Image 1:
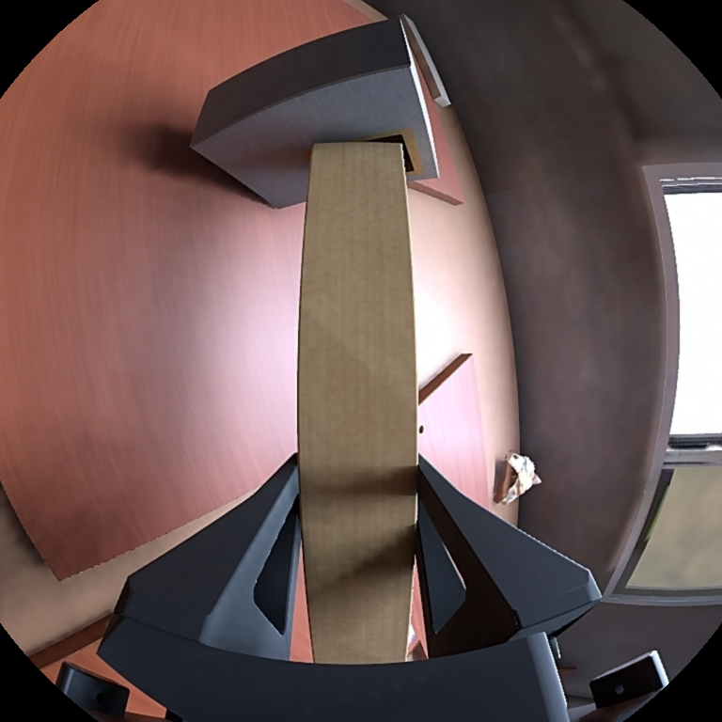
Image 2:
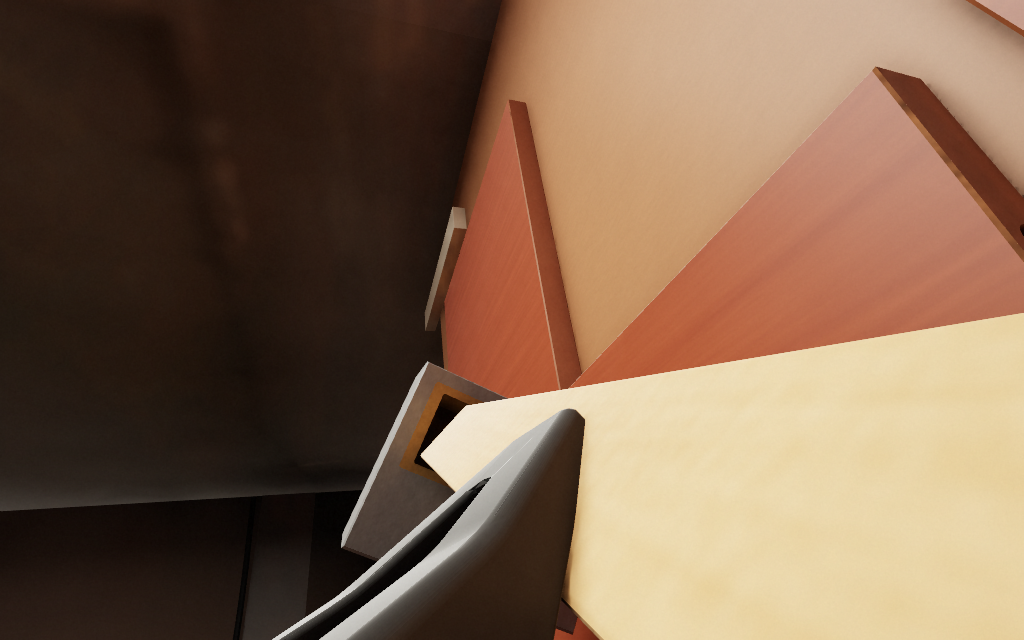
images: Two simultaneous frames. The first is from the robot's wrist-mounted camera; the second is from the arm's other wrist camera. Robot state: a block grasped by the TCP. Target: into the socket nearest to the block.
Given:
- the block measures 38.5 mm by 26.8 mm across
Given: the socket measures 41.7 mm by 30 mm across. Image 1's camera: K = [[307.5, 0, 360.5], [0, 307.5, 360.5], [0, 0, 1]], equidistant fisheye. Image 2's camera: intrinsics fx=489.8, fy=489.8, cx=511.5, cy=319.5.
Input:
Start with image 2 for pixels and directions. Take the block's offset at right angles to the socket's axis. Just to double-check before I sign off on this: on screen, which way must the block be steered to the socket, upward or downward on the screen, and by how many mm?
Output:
Upward, 6.2 mm
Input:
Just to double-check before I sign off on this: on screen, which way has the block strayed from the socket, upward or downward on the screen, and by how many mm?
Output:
Downward, 6.2 mm
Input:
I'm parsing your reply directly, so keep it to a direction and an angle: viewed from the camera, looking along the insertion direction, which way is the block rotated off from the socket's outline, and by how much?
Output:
clockwise 20°
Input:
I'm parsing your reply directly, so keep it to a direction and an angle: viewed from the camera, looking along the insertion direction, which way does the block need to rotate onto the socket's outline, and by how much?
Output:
counterclockwise 20°
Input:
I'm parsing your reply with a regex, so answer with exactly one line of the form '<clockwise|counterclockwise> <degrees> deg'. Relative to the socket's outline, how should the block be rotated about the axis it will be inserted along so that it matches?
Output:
counterclockwise 20 deg
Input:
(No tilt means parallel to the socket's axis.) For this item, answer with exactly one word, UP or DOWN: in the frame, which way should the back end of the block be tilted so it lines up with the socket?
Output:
UP
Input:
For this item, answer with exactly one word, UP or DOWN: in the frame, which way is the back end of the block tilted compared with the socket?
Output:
DOWN
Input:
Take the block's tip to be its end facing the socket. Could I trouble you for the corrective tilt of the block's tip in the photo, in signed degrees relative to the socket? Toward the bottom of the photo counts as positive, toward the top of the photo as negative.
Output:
+5°
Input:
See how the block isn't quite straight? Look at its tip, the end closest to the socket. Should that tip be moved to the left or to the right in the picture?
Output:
Left
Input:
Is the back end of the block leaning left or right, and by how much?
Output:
Left, 3°
